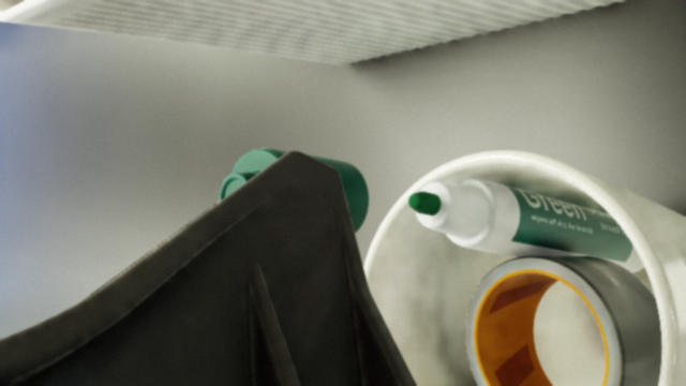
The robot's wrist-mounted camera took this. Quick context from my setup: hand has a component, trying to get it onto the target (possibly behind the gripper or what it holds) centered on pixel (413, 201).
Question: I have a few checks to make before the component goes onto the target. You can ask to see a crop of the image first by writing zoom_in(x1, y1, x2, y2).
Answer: zoom_in(250, 110, 440, 300)
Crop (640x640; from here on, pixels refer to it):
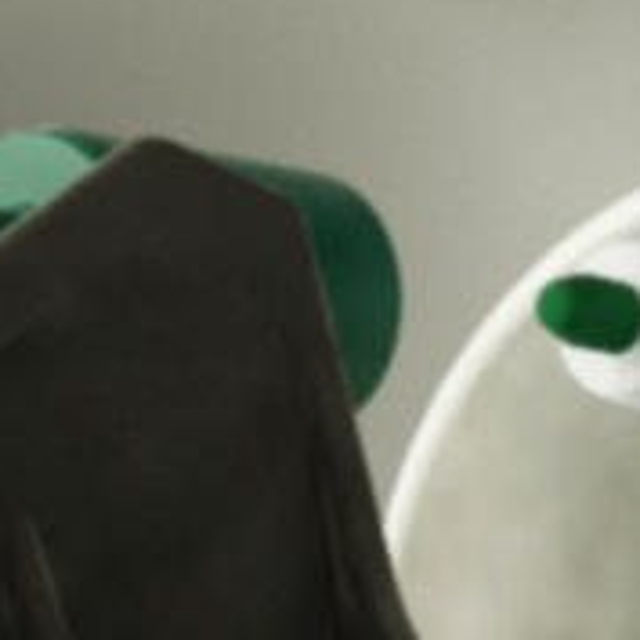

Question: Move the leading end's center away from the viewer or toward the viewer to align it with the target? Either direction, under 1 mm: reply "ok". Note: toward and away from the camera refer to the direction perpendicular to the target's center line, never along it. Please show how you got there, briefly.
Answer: Leading end at [305, 304], target at [552, 306]
Gap along the axis ≈ 17.8 mm
Pushed straight on, it lands at [479, 315]
Its miss has a component of 72.1 px away from the viewer
Scale that way ≈ 11.56 px/mm
Offset = 72.1 / 11.56 = 6.2 mm
Answer: toward

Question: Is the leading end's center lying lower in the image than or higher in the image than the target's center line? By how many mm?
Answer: lower, 0.9 mm
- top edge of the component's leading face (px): [312, 170]
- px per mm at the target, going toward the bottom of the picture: 14.8
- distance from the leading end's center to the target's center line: 6.3 mm
